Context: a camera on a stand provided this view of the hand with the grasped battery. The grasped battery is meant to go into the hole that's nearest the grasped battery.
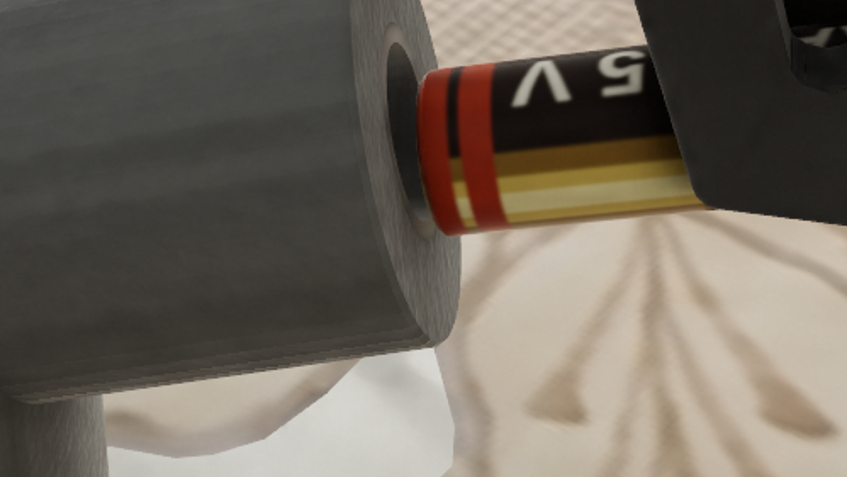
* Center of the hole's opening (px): (410, 132)
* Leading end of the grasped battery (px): (431, 154)
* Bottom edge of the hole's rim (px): (424, 221)
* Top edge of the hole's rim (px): (395, 42)
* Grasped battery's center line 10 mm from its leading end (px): (547, 141)
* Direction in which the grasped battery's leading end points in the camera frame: [-0.97, 0.08, 0.22]
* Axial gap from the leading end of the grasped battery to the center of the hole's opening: 0.15 cm
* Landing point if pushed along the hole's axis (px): (414, 157)
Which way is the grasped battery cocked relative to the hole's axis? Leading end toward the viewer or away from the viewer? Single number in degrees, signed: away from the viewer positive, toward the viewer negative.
0
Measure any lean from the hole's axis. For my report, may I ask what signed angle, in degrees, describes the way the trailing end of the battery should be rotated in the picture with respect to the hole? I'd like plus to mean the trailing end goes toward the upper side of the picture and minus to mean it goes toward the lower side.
+3°
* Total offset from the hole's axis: 0.21 cm
